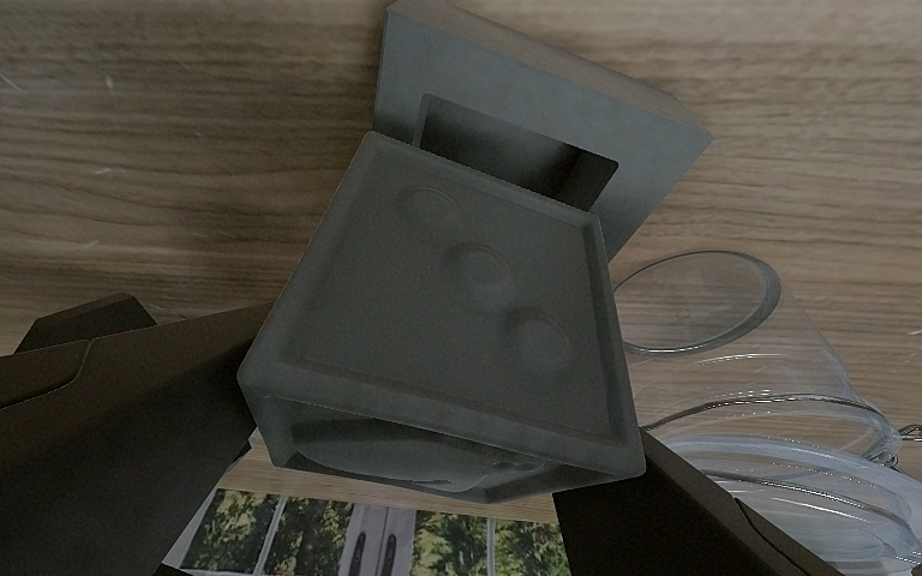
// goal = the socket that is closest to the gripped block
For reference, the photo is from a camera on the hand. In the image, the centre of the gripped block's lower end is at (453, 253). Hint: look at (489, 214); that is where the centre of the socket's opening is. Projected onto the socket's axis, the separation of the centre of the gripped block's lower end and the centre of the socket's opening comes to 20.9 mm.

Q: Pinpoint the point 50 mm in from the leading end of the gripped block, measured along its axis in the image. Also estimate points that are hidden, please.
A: (420, 443)

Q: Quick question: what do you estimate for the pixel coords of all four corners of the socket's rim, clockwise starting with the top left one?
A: (422, 91), (621, 163), (532, 293), (389, 252)

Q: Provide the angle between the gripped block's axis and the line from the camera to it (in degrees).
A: 47°

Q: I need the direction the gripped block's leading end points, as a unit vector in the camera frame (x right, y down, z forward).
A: [0.11, -0.78, 0.61]

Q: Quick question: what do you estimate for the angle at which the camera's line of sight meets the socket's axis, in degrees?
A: 34°

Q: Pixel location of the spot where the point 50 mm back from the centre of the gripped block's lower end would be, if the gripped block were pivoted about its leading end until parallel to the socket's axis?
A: (423, 434)

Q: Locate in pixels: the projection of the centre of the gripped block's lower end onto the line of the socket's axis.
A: (486, 257)

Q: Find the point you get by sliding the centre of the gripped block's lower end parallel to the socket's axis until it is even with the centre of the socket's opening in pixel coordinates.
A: (460, 210)

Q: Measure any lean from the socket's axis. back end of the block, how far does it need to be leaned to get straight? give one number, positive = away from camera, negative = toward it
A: -6°

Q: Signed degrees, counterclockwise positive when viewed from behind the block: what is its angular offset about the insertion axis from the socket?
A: -3

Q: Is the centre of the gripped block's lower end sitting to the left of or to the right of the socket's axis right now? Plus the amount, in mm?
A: Left, 9 mm

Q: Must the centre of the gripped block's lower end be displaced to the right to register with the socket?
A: Yes

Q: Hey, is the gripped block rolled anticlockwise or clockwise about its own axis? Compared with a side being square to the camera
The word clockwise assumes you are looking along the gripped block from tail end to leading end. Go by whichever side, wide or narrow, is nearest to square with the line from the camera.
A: Clockwise

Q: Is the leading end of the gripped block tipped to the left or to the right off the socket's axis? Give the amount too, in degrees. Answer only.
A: Right, 1°

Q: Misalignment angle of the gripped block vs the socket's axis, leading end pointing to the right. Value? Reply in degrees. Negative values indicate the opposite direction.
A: +1
